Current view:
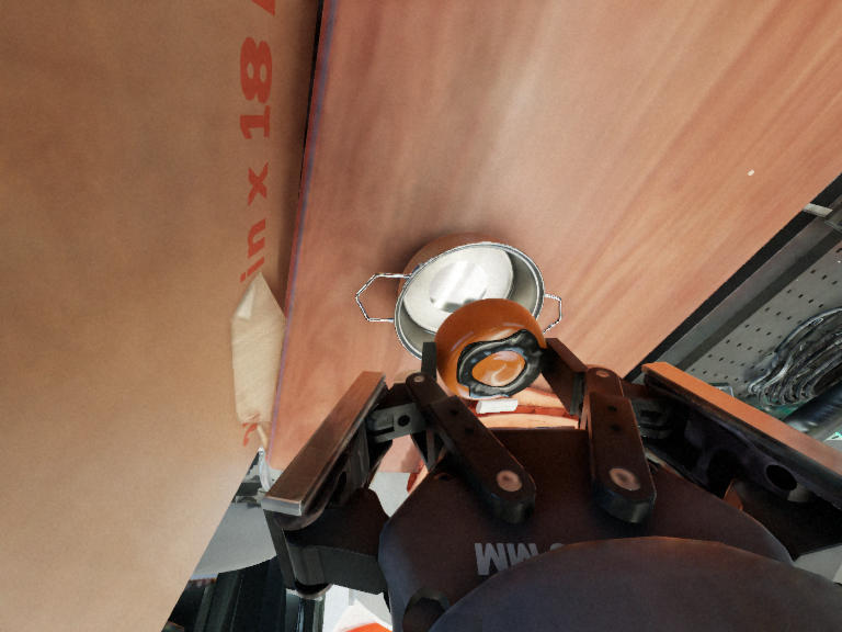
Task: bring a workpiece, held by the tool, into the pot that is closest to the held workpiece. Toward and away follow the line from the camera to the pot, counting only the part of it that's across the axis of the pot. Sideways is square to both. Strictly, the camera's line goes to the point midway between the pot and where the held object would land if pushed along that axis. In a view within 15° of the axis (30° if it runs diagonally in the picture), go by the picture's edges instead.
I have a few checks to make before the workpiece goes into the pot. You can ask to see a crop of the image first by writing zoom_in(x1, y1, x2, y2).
zoom_in(340, 100, 650, 410)
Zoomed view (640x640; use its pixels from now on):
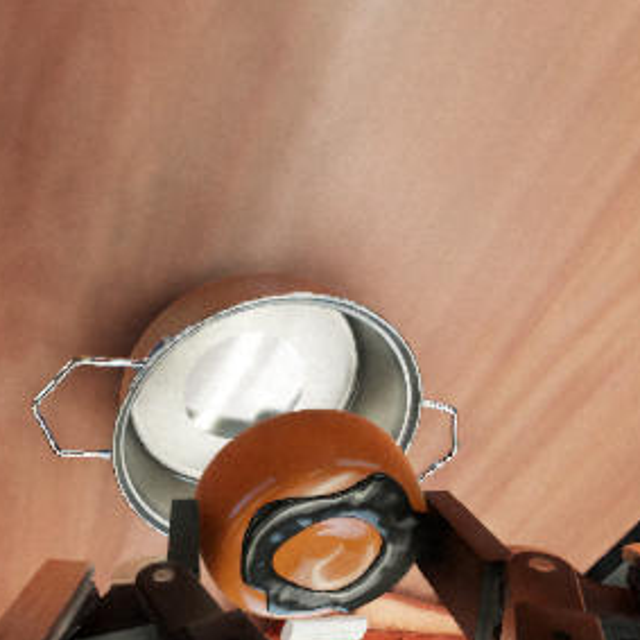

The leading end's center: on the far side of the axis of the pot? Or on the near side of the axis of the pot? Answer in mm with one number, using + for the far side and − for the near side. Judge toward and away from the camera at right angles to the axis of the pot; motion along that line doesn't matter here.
-0.2

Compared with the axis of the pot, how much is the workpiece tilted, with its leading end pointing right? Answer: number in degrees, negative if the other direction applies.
0.0
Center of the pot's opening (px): (269, 442)
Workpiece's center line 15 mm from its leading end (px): (309, 526)
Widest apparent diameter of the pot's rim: 314 px
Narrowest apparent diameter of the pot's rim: 235 px
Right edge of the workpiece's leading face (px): (388, 447)
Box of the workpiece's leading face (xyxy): [193, 405, 390, 559]
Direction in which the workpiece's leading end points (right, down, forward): [-0.15, -0.60, 0.79]
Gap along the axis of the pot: 22.6 mm
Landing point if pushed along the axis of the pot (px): (270, 441)
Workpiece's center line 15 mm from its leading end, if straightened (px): (310, 527)
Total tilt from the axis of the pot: 0.5 deg
